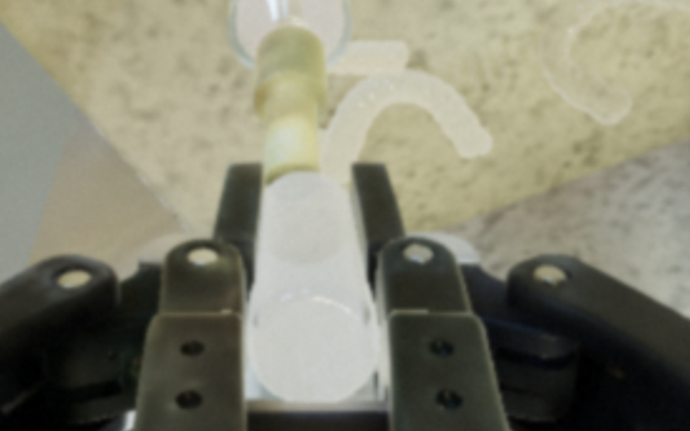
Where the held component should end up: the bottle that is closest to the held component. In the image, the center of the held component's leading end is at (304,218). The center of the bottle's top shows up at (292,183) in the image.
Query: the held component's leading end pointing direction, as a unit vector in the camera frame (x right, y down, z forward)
[-0.01, -0.21, 0.98]
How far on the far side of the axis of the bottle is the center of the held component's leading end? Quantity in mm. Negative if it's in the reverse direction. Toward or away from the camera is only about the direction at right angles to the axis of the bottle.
5.4
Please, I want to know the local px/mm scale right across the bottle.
4.7
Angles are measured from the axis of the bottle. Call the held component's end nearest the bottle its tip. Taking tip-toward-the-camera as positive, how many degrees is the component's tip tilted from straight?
-25 degrees
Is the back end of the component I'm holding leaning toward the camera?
Yes.
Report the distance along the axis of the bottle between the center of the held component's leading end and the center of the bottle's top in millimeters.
5.1 mm
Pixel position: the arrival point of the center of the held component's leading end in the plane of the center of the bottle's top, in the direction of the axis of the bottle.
(304,201)
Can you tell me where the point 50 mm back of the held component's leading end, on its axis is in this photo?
(312,331)
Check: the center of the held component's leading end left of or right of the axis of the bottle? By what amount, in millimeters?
right, 2.3 mm
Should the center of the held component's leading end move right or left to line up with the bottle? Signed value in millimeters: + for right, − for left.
-2.3
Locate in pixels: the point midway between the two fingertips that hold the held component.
(306,207)
